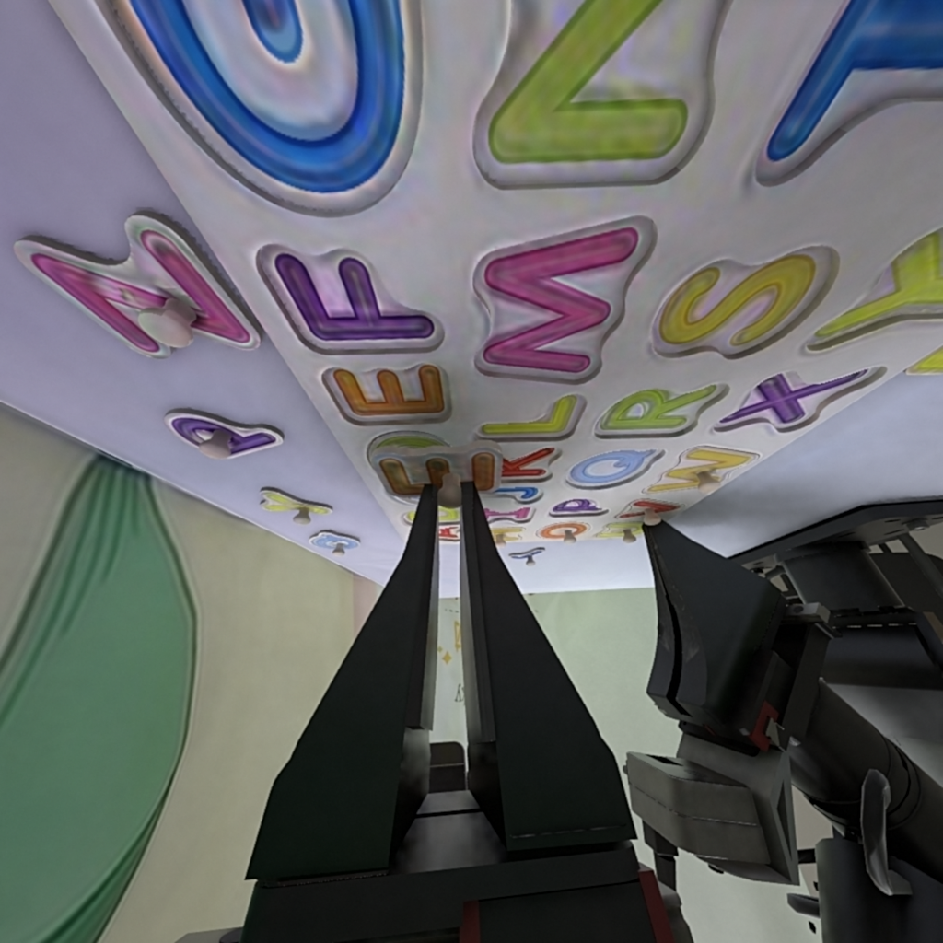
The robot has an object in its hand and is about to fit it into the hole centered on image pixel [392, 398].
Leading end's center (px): (440,468)
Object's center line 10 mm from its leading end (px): (439,492)
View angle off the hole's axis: 47°
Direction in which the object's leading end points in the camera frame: [-0.04, -0.83, 0.55]
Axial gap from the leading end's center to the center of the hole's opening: 27 mm
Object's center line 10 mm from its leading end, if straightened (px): (439,493)
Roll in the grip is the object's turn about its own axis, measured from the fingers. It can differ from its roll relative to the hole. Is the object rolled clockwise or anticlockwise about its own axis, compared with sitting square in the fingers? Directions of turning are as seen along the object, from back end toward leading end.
Anticlockwise
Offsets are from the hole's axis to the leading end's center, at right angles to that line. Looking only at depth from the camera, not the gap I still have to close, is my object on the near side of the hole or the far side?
It's on the far side.
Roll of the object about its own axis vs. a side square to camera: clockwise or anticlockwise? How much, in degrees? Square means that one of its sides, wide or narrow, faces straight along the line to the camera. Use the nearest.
8° anticlockwise
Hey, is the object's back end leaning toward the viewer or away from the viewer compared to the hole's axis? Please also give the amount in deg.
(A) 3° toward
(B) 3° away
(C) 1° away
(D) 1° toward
A
